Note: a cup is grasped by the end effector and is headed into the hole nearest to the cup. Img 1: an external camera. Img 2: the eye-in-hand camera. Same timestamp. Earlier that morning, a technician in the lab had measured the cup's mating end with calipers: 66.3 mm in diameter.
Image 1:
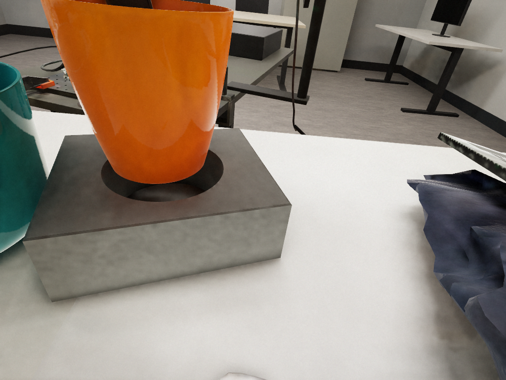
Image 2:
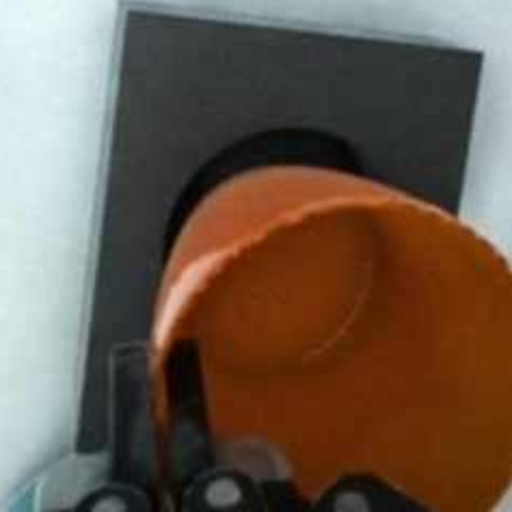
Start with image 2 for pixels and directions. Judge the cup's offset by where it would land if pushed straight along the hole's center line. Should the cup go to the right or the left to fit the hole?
It should go to the right.
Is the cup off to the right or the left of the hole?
It's off to the left.
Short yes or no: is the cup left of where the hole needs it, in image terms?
Yes
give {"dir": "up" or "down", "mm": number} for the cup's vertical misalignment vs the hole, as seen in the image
{"dir": "down", "mm": 1.8}
